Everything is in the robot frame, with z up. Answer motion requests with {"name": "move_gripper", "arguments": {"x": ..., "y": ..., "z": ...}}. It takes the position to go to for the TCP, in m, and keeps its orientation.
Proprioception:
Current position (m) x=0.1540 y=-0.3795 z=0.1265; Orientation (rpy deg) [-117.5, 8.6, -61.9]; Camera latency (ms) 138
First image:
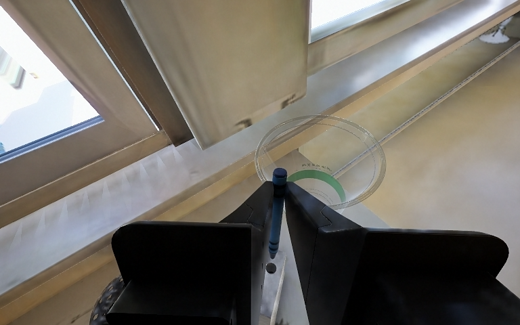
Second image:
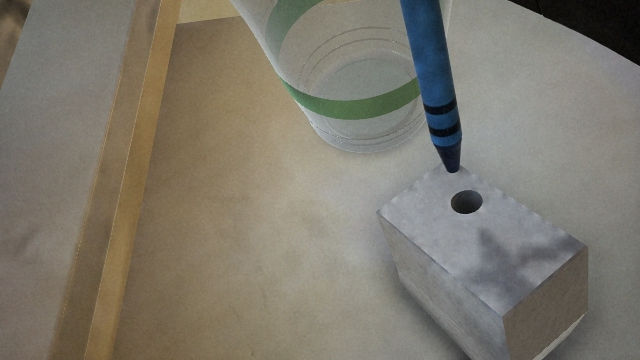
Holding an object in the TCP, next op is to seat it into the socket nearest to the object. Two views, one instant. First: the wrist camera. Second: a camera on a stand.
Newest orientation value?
[-117.5, 8.6, -61.9]

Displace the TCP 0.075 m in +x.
{"name": "move_gripper", "arguments": {"x": 0.2290, "y": -0.3795, "z": 0.1265}}
